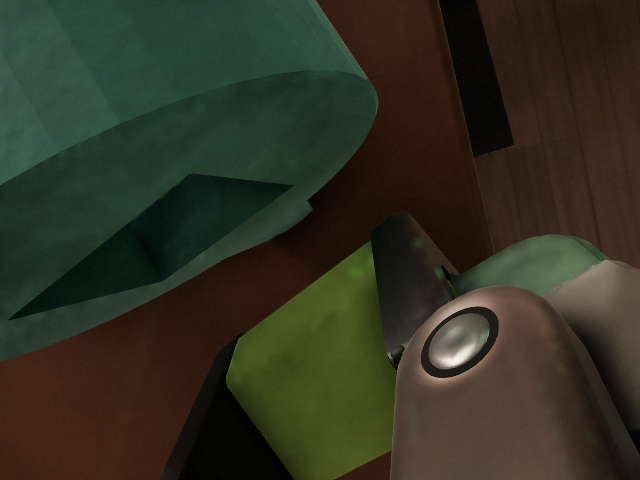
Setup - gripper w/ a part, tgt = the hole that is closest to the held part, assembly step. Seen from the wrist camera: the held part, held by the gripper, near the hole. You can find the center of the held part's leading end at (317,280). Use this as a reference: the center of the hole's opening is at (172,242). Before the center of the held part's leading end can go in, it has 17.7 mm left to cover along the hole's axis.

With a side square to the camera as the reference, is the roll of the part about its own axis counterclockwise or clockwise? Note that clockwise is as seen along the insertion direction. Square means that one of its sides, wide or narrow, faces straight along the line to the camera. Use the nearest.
Counterclockwise
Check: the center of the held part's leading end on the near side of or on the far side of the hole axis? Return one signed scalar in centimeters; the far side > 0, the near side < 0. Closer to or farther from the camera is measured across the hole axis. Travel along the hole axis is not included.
0.1
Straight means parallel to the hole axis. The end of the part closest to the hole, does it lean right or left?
It leans left.
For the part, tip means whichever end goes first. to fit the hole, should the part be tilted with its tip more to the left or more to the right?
right
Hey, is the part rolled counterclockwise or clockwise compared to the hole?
Counterclockwise
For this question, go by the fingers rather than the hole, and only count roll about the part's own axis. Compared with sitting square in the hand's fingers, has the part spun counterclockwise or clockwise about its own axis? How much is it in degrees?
Counterclockwise, 6.8°
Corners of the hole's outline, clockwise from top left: (5,321), (190,173), (294,185), (162,281)
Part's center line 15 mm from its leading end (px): (371,353)
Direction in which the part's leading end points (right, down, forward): [-0.59, -0.80, 0.07]
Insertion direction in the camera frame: [-0.53, -0.84, 0.10]
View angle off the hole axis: 75.6°
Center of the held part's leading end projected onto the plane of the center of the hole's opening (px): (262,192)
